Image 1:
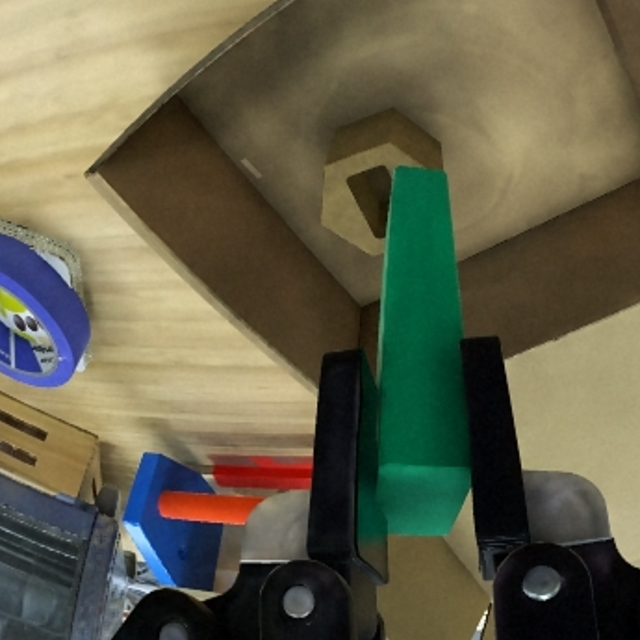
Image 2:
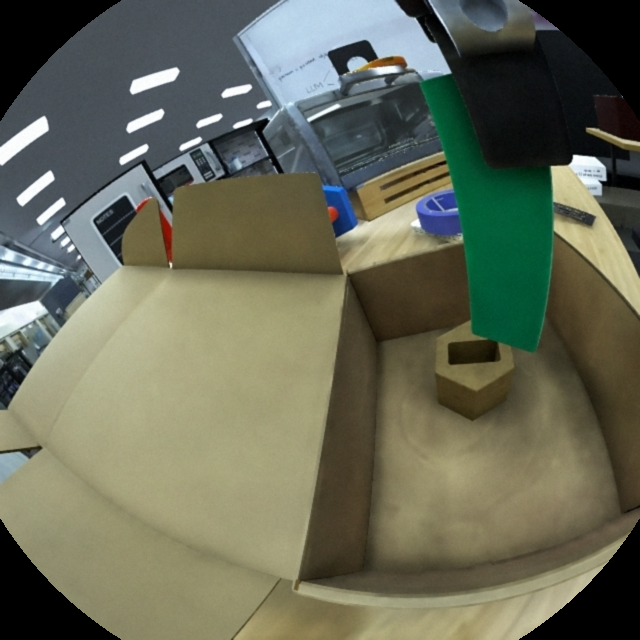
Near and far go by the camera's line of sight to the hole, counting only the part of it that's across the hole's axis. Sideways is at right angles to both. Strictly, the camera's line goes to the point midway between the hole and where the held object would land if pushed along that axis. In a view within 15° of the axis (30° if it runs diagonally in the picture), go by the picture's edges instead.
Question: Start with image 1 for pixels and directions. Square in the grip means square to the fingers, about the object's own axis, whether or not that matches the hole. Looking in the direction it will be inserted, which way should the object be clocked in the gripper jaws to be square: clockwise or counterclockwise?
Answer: Counterclockwise
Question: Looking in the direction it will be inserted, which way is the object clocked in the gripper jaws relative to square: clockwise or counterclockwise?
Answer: Clockwise
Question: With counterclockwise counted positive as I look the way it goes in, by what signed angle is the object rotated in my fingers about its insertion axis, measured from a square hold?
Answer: -15°
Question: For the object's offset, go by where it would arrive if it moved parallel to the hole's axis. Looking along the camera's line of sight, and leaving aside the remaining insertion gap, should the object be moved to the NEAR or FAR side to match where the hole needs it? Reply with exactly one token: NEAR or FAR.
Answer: FAR
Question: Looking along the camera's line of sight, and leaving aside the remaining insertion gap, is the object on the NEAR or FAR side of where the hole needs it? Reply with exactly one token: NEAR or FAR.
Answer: NEAR
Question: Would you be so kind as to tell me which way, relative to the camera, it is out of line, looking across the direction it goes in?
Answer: Toward the camera
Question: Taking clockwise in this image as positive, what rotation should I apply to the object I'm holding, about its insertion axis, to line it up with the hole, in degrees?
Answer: -28°
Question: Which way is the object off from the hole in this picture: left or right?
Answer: right
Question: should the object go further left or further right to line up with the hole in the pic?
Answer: further left
